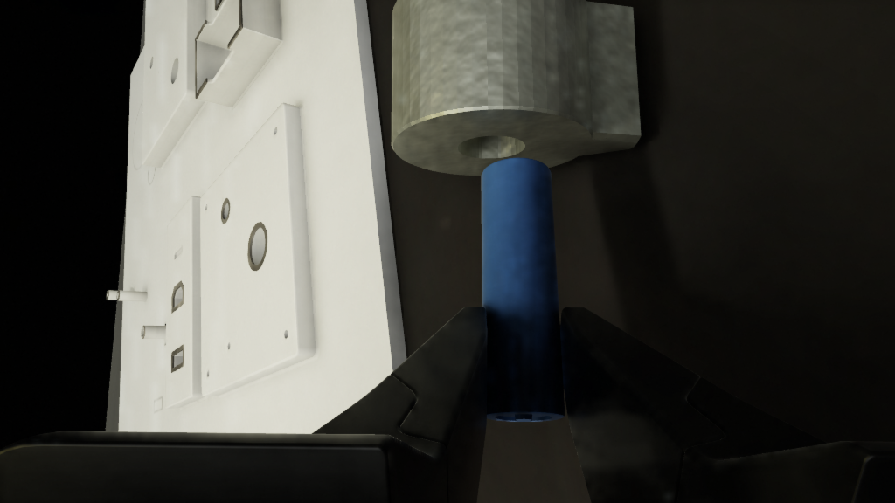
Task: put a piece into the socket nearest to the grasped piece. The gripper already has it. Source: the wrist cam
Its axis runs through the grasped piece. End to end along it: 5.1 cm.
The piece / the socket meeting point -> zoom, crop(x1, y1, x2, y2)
crop(260, 23, 740, 503)
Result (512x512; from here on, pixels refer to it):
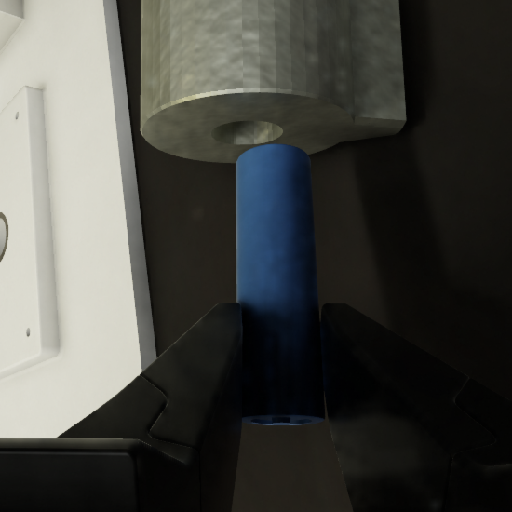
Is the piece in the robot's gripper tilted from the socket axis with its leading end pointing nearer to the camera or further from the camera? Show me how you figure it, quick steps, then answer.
If it were straight, the piece would be seen about 73° from end-on
It's seen about 60° from end-on
Its rear end leans 73 - 60 = 13° nearer to the camera, so its leading end points further from the camera
=> Further
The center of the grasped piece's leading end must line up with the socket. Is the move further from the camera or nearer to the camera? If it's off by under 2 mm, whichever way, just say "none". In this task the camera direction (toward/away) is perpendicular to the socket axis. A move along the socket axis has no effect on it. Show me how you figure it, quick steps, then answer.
Leading end at (272, 158), socket at (246, 133)
Gap along the axis ≈ 7.9 mm
Pushed straight in, it lands at (271, 120)
Its miss has a component of 12.2 px nearer to the camera
Scale that way ≈ 1.65 px/mm
Offset = 12.2 / 1.65 = 7.4 mm
=> Further
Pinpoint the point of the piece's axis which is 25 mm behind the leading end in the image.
(276, 278)
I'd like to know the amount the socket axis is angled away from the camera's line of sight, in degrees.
71
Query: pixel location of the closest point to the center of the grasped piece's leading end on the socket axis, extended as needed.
(247, 169)
